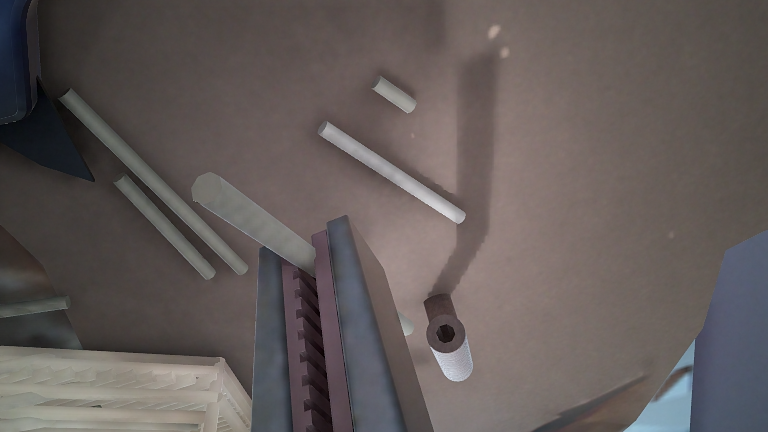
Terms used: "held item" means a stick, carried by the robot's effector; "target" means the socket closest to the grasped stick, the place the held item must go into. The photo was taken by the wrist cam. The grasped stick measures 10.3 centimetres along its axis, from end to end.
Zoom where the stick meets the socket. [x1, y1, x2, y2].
[350, 260, 490, 400]
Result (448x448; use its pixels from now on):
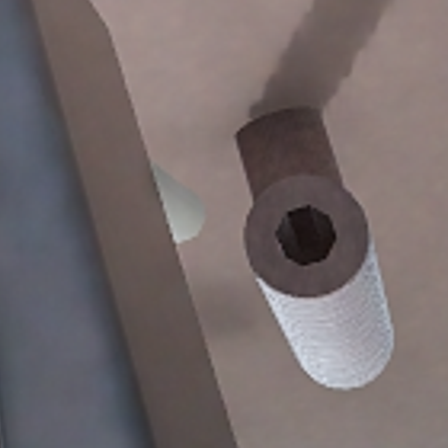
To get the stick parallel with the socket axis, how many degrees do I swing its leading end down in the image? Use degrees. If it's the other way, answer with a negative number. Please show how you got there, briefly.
Leading end at (180, 215)
10 mm back along its center line: (149, 194)
If it were straight, that would be at (164, 188)
The difference has a component of 4.8 px down in the image
At about 12.15 px/mm, that's 4.8 / 12.15 = 0.4 mm
Its back end leans asin(0.4 / 10) = 2° that way, so its leading end points up in the image
=> 2
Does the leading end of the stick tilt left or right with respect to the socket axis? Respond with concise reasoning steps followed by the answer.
Leading end at (180, 215)
10 mm back along its center line: (149, 194)
If it were straight, that would be at (164, 188)
The difference has a component of 14.8 px left
At about 12.22 px/mm, that's 14.8 / 12.22 = 1.2 mm
Its back end leans asin(1.2 / 10) = 7° that way, so its leading end points right
=> Right
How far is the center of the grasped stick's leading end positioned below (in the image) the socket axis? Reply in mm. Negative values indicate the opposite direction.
-0.7
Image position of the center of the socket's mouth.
(306, 235)
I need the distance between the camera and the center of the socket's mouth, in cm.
18.4 cm
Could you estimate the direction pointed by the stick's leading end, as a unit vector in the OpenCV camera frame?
[0.28, 0.33, 0.90]
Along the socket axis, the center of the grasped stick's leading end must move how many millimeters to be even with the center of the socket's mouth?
Hard to tell from nearly end-on: about 0 to 11 mm. A side view would settle it.
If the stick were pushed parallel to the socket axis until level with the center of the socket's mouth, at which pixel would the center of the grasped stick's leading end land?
(189, 231)
